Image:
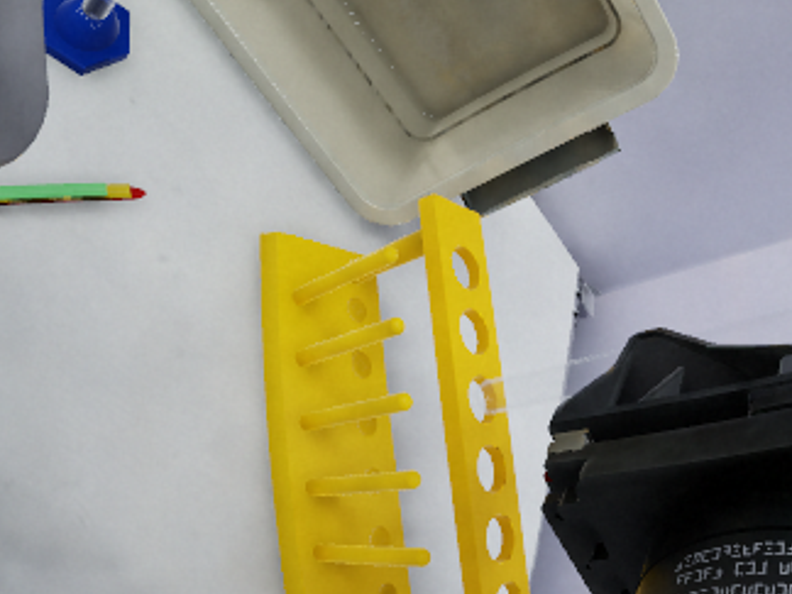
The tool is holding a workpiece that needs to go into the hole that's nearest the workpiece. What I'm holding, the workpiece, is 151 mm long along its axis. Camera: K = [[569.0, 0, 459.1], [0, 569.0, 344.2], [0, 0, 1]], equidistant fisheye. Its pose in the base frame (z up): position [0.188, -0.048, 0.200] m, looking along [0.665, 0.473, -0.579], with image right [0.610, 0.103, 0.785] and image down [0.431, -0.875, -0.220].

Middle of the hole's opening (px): (483, 399)
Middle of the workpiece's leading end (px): (477, 399)
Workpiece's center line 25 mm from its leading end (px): (525, 389)
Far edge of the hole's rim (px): (496, 396)
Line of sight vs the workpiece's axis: 55°
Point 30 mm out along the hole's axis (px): (540, 387)
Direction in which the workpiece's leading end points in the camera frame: [-0.78, 0.22, 0.59]
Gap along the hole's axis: 3 mm
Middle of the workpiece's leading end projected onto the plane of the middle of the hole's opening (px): (472, 400)
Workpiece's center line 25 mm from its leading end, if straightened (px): (526, 389)

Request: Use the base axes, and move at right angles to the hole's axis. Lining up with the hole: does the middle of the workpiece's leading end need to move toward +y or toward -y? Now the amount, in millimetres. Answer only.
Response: 4 mm +y

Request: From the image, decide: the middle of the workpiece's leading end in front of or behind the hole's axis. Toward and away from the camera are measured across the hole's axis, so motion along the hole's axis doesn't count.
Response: In front

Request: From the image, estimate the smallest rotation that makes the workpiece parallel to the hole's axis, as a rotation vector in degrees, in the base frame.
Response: [0, 0, 0]

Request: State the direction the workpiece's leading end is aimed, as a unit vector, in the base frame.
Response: [0.01, 0.01, -1.00]
